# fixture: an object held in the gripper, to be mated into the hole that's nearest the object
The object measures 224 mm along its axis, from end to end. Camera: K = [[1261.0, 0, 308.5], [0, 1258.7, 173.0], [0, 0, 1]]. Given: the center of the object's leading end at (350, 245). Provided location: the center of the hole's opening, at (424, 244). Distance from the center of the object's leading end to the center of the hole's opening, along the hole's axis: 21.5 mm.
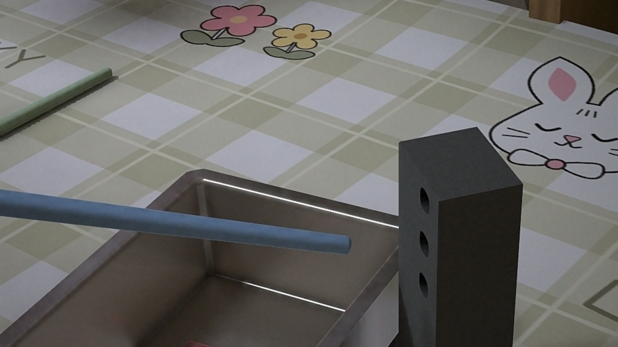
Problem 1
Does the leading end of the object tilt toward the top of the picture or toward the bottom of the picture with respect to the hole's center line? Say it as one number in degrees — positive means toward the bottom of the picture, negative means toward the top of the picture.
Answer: 19
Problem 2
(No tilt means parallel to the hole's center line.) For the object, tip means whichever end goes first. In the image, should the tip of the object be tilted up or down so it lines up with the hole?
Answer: up
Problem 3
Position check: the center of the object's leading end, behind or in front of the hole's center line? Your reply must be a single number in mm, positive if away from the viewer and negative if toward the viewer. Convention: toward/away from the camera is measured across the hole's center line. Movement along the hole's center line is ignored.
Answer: -0.6
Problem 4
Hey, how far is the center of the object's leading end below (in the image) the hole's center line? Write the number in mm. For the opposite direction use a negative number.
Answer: -3.9
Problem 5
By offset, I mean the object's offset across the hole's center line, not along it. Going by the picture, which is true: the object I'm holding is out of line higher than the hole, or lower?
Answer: higher
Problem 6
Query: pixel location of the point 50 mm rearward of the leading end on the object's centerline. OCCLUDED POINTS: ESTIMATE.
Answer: (174, 224)
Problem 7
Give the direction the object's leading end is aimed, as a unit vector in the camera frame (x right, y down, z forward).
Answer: [0.98, 0.13, 0.18]
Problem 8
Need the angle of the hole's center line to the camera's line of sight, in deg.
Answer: 73 degrees
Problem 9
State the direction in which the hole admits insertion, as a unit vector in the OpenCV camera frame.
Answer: [0.96, -0.19, 0.22]
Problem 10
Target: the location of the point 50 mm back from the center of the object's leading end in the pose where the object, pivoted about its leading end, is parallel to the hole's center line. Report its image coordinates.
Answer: (176, 282)
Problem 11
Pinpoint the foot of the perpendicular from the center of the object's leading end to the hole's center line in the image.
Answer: (352, 259)
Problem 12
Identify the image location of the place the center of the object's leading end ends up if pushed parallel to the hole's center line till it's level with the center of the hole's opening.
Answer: (421, 230)
